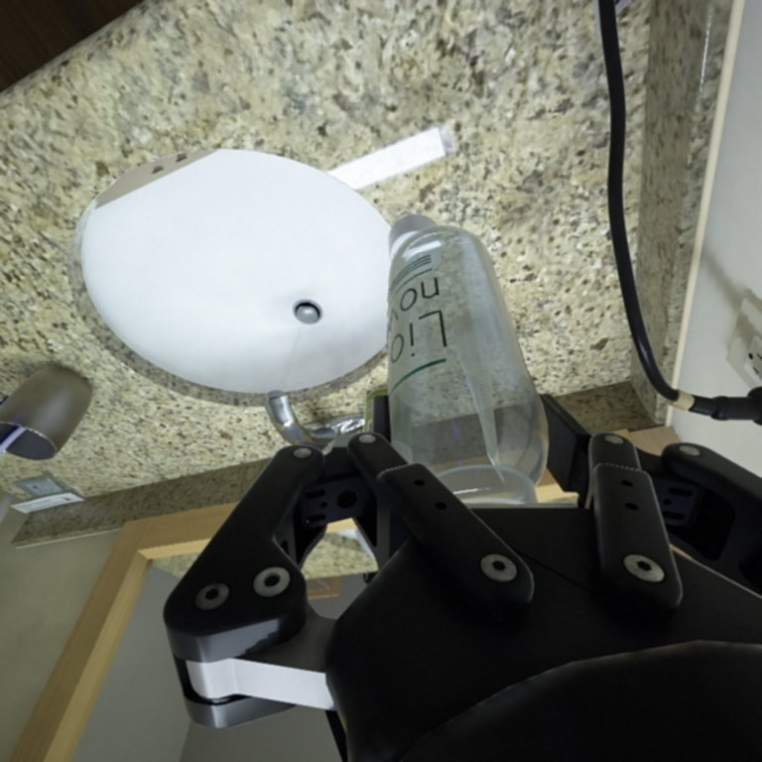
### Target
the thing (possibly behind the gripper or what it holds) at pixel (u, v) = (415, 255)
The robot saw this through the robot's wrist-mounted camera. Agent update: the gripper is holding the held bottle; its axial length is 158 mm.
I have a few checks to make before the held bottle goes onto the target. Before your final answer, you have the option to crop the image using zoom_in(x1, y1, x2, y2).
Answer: zoom_in(310, 160, 600, 450)
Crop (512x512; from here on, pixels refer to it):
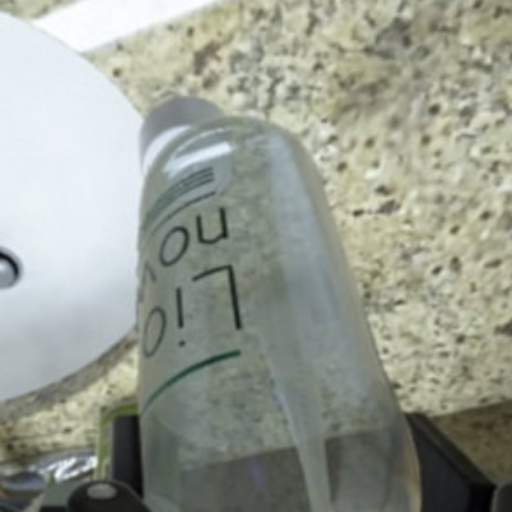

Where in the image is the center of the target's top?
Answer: (187,168)

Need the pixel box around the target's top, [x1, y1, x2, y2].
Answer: [141, 124, 233, 208]

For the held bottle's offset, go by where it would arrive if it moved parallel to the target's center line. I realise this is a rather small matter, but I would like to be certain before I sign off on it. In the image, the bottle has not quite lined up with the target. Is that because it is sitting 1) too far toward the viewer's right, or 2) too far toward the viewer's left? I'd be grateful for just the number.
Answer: 1

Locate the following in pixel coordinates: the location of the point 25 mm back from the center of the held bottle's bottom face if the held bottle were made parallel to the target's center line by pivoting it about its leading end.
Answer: (234,238)

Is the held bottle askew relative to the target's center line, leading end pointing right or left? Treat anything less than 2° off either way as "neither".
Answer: neither

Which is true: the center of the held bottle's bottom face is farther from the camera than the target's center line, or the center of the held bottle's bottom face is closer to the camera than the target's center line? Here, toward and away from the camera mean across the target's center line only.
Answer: Closer

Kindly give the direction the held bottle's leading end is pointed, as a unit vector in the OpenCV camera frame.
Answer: [0.00, -0.76, 0.65]

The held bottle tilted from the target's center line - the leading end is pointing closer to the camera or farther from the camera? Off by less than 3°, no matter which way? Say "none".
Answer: Closer

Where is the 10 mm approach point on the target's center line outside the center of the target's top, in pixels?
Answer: (188,182)

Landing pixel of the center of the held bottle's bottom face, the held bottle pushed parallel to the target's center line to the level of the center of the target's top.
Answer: (220,138)

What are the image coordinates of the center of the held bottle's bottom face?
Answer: (227,193)
